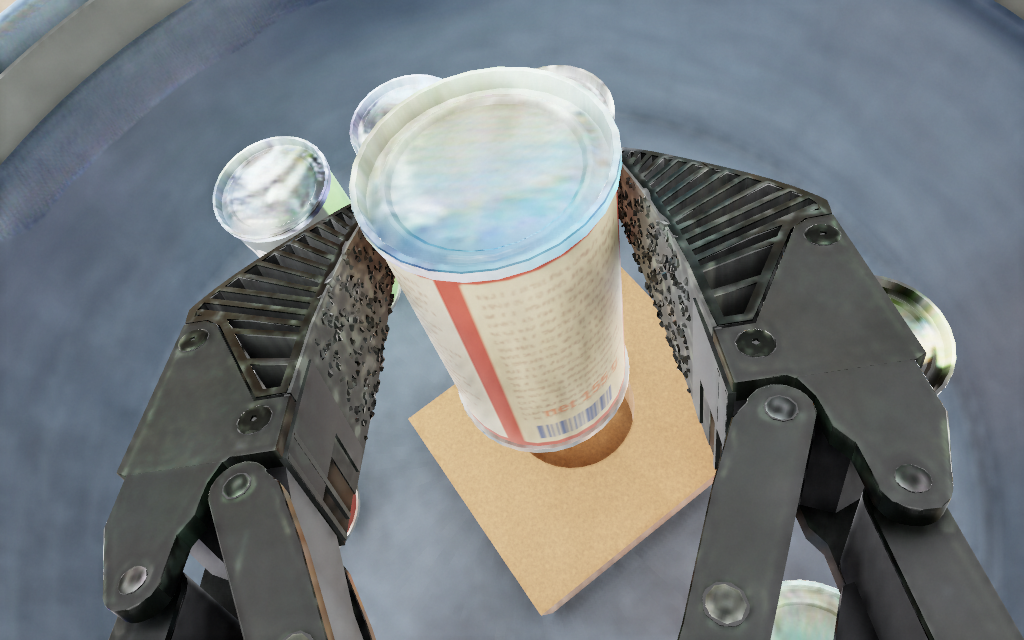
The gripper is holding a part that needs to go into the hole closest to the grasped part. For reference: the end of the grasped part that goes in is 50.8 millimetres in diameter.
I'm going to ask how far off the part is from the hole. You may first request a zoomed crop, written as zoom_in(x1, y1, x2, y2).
zoom_in(210, 0, 830, 620)
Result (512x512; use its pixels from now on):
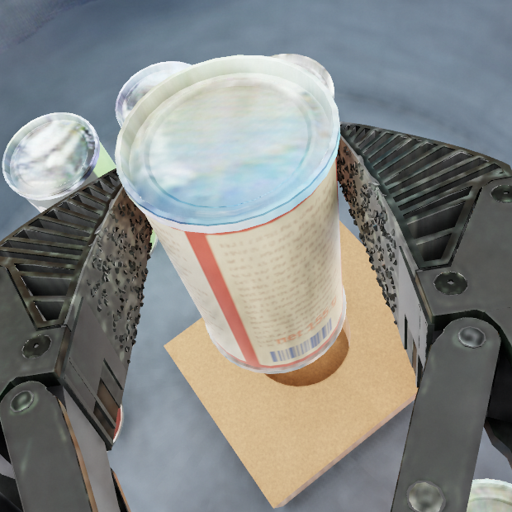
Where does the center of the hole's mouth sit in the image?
(298, 334)
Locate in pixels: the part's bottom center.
(274, 306)
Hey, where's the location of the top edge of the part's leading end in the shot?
(274, 246)
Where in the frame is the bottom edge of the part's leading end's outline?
(274, 374)
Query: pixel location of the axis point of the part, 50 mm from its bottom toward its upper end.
(251, 227)
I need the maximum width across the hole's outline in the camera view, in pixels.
104 px
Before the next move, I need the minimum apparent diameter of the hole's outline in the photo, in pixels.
100 px
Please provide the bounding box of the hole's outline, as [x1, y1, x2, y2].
[246, 285, 350, 386]
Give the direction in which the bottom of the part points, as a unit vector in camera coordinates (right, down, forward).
[0.17, 0.51, 0.84]
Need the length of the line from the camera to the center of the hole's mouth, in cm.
27.6 cm
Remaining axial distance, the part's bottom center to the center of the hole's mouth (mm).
81 mm
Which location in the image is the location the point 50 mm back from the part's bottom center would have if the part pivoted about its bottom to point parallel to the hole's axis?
(255, 248)
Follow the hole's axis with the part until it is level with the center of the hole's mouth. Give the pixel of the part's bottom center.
(291, 358)
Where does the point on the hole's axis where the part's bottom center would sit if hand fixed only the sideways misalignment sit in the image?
(283, 274)
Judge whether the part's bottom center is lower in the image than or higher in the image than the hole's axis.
Lower
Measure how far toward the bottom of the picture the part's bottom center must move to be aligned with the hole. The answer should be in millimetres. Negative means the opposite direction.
-12
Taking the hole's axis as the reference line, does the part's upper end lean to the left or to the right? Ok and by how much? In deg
Left, 1 degree
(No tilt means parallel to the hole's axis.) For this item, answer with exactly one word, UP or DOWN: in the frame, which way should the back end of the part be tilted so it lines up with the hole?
DOWN
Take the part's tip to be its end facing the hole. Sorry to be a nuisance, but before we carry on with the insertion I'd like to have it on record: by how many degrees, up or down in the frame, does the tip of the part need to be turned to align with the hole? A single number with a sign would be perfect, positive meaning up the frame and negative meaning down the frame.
+8°
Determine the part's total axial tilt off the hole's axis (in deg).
8 degrees
